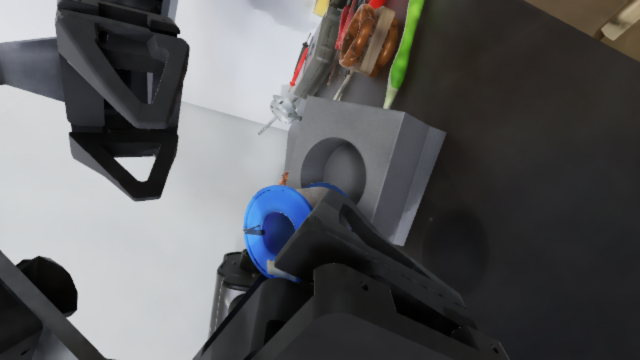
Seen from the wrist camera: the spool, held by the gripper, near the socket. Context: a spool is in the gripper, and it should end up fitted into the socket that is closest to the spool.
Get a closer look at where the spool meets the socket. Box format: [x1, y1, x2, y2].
[170, 40, 490, 360]
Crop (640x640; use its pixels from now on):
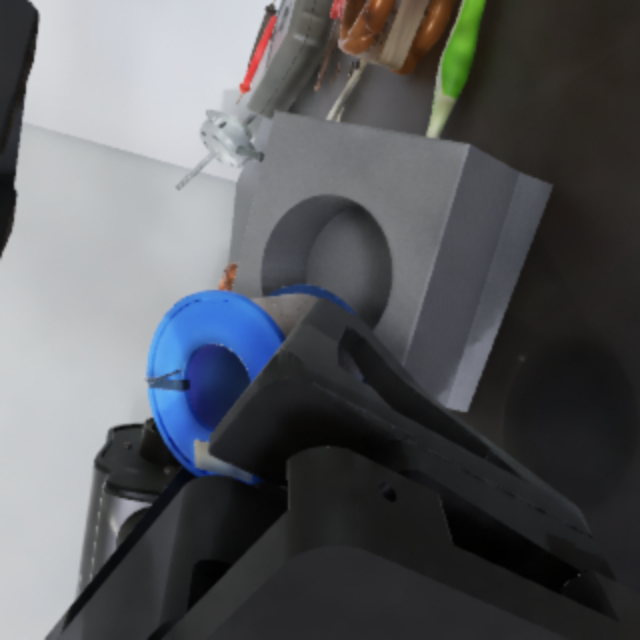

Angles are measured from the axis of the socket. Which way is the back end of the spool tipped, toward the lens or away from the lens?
Toward the lens

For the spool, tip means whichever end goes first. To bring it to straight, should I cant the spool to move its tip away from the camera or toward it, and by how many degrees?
Tip toward the camera, 3°

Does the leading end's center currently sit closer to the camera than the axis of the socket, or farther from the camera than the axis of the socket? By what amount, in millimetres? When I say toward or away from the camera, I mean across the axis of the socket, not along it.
5.4 mm farther

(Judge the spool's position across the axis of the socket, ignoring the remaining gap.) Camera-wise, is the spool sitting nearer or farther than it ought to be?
farther

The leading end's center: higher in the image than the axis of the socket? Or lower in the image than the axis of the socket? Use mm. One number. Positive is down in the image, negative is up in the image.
26.4

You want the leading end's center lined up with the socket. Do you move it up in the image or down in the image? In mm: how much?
26.4 mm up

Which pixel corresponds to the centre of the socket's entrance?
(321, 274)

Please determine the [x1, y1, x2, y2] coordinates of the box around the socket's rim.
[260, 194, 392, 354]

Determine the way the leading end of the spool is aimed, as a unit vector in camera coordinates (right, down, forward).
[0.55, -0.05, 0.83]

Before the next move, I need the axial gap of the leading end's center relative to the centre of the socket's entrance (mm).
2.9

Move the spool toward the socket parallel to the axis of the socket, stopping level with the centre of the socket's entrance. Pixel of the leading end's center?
(311, 360)

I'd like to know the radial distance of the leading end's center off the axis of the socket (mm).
26.9
